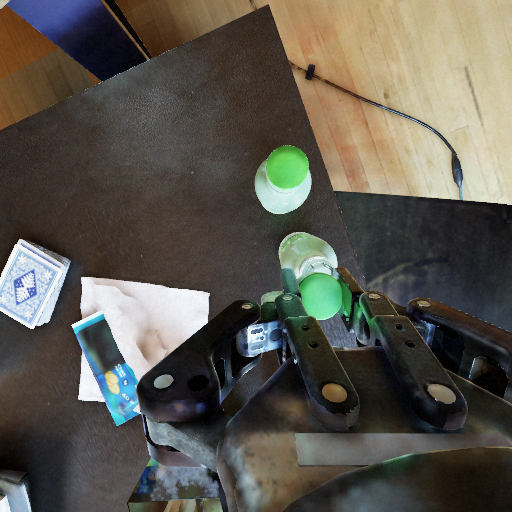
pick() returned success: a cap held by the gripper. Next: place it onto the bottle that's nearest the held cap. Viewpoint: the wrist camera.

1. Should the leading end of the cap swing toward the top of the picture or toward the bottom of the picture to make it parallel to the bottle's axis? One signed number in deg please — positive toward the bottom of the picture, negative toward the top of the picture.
-9.4

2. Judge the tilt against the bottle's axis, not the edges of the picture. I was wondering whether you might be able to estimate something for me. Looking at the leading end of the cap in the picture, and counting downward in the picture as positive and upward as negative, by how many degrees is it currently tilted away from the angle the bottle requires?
+9.4°

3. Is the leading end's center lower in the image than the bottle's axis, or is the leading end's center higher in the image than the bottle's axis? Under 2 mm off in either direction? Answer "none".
lower

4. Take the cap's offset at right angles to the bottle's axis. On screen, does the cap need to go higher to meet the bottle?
Yes

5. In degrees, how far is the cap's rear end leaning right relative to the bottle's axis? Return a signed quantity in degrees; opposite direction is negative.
2.6

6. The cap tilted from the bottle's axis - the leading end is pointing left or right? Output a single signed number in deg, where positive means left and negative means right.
2.6

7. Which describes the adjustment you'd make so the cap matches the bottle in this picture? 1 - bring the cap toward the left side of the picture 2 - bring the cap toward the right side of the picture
2

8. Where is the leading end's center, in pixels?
(313, 293)

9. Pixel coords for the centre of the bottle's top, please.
(323, 280)

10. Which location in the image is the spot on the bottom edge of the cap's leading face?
(313, 314)

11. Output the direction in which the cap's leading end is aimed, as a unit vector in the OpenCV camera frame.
[0.01, 0.04, 1.00]

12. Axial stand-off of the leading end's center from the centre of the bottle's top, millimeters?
10 mm

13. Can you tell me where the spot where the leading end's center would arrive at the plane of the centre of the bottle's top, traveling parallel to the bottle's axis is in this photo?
(310, 289)
